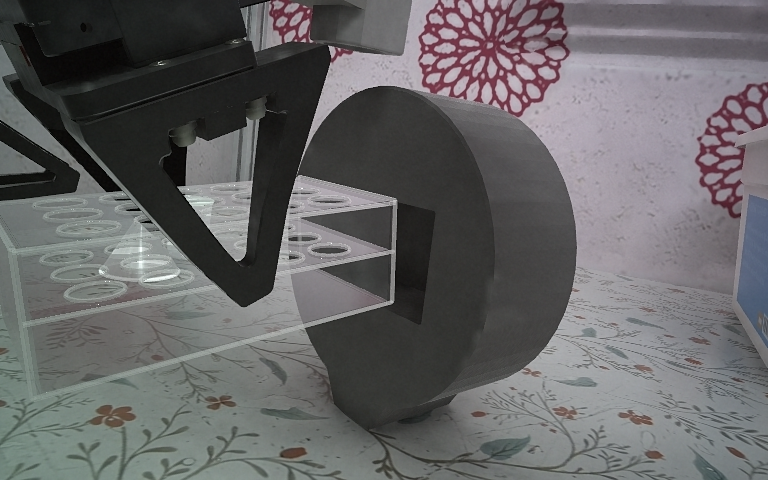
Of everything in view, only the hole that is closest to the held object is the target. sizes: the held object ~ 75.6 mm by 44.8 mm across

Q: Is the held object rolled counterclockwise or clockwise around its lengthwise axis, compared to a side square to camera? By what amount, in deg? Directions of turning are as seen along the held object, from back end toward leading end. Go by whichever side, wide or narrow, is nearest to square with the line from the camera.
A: Clockwise, 17.1 degrees
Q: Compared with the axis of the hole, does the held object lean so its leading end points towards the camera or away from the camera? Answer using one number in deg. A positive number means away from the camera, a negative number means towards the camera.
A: -1.9
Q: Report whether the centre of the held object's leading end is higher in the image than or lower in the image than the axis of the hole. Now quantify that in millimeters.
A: Higher, 6.8 mm
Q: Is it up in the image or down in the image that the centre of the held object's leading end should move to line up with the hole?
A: Down
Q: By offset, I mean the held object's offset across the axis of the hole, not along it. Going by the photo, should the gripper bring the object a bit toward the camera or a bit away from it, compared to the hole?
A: A bit toward the camera, 12.1 mm.
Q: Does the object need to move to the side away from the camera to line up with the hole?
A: No
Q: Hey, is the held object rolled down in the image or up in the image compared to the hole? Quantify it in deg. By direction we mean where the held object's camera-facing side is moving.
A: Down, 0.1 degrees
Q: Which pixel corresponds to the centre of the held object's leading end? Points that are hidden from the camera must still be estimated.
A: (343, 233)
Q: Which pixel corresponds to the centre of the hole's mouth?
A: (368, 248)
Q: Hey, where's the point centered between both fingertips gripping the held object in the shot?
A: (212, 251)
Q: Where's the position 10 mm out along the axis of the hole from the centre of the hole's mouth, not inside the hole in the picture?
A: (350, 248)
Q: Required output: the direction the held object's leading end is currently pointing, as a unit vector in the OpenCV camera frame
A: [0.78, -0.14, 0.61]
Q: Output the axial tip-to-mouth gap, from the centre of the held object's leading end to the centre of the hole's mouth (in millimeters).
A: 4.6 mm
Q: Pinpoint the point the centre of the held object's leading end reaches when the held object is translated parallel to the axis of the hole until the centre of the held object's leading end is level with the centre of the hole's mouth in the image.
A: (351, 233)
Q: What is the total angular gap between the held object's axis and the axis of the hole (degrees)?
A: 6.4 degrees
